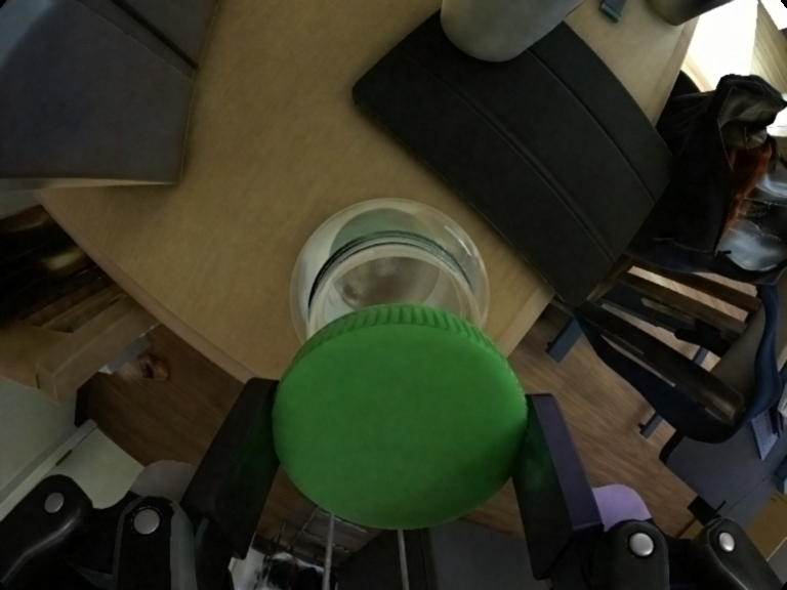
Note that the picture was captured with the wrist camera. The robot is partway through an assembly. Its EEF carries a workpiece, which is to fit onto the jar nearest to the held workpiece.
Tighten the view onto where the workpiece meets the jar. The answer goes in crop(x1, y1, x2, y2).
crop(130, 120, 600, 590)
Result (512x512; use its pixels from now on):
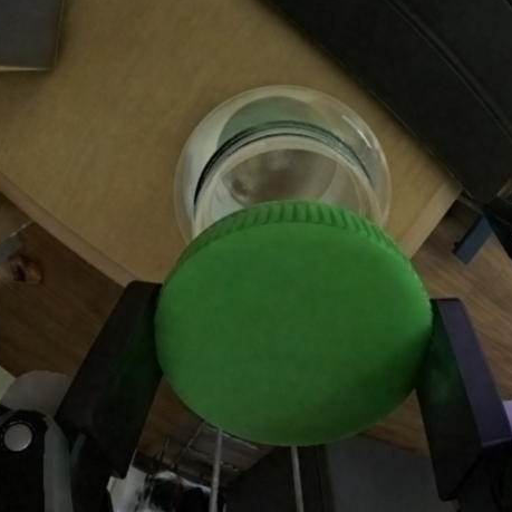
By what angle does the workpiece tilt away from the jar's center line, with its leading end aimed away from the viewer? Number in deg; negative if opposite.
2
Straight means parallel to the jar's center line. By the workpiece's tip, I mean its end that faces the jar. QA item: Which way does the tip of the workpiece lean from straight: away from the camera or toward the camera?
The tip leans 2° away from the camera.
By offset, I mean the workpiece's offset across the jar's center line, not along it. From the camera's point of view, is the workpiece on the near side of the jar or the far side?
The far side.
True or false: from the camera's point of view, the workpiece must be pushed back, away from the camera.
False
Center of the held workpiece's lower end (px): [293, 328]
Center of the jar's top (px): [289, 240]
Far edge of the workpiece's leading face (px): [304, 416]
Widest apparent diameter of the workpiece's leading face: 255 px
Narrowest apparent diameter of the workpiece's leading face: 216 px
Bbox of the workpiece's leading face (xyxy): [166, 199, 420, 416]
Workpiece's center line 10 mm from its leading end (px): [292, 354]
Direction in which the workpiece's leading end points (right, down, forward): [0.02, -0.20, 0.98]
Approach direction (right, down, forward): [-0.05, -0.23, 0.97]
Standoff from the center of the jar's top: 15 mm
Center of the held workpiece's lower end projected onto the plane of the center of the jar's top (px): [289, 296]
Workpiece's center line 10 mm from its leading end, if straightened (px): [296, 355]
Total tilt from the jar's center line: 4°
